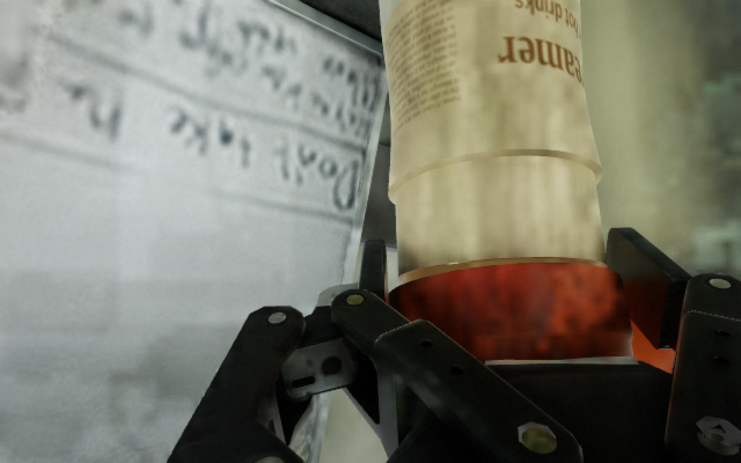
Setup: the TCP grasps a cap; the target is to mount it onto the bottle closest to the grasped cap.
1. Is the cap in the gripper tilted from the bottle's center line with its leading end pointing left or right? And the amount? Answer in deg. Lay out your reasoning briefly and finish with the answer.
Leading end at (497, 292)
20 mm back along its center line: (505, 353)
If it were straight, that would be at (503, 353)
The difference has a component of 1.9 px right
At about 3.22 px/mm, that's 1.9 / 3.22 = 0.6 mm
Its rear end leans asin(0.6 / 20) = 2° that way, so its leading end points left
Final answer: left, 2 deg

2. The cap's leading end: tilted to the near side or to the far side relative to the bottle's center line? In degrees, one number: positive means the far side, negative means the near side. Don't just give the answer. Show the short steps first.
If it were straight, the cap would be seen about 84° from end-on
It's seen about 79° from end-on
Its rear end leans 84 - 79 = 5° to the near side, so its leading end points to the far side
Final answer: 5

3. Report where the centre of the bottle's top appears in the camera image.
(496, 276)

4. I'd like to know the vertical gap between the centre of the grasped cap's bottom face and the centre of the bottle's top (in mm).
5.9 mm

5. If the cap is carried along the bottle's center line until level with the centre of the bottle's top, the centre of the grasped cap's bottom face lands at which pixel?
(496, 274)
